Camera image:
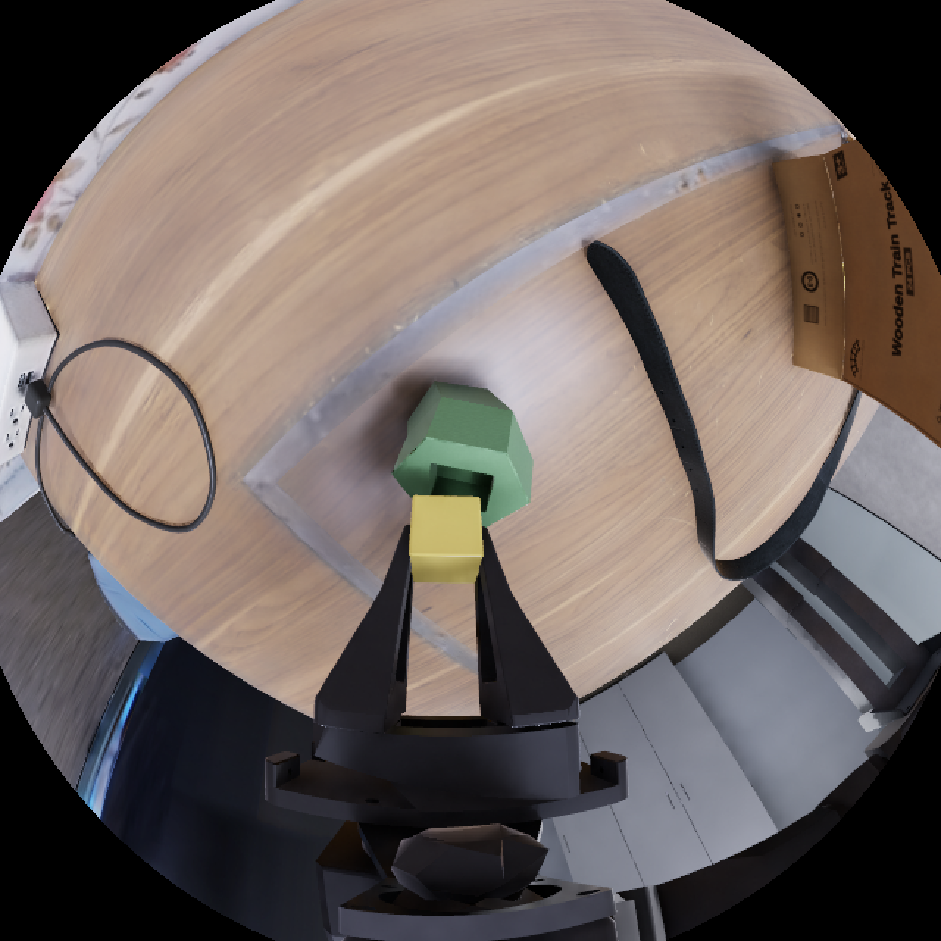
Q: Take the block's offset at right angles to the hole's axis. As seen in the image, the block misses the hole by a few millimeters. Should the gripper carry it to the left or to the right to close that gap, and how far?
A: To the right, 3 mm

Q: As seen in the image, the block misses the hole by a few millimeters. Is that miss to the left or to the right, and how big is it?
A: To the left, 3 mm

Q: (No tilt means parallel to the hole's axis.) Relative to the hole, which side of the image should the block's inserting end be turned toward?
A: Right

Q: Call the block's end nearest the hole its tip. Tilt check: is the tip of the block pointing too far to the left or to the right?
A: left

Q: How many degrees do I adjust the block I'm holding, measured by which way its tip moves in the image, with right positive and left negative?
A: 12°
